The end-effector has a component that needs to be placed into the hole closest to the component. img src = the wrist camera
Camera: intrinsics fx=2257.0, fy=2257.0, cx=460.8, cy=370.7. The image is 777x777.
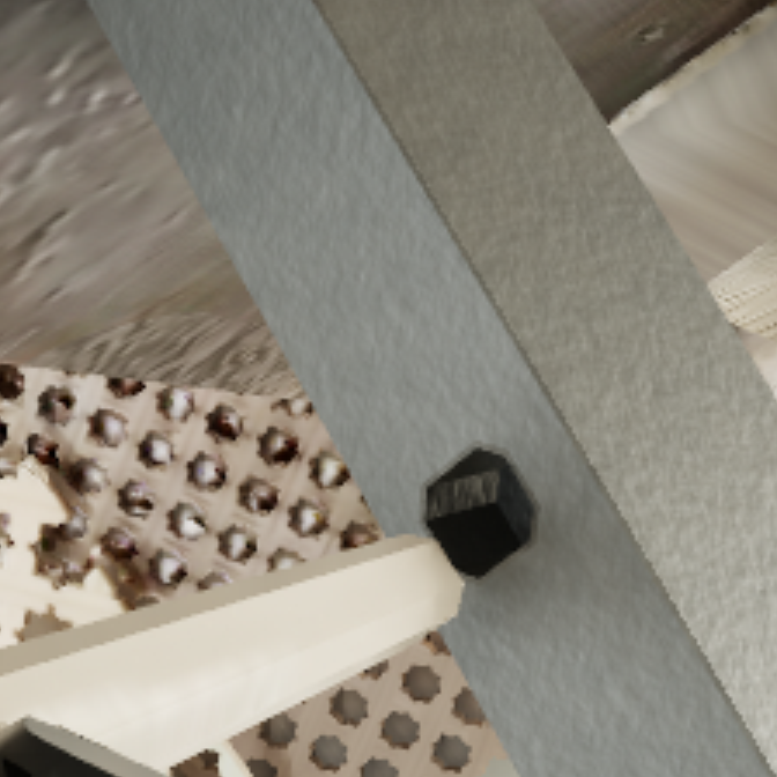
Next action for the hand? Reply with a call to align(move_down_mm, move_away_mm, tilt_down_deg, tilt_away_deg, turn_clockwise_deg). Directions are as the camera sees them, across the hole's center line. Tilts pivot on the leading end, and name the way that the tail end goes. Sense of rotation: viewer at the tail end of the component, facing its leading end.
align(-5.0, 0.3, -1, 26, 0)

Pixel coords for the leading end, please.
(402, 592)

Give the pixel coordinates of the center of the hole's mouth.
(477, 513)

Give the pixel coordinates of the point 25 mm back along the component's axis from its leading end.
(329, 621)

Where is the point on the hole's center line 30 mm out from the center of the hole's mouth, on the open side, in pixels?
(264, 572)

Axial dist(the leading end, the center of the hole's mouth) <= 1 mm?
no

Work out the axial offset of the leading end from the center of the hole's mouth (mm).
14

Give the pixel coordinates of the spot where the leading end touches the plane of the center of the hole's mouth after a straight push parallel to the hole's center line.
(495, 564)
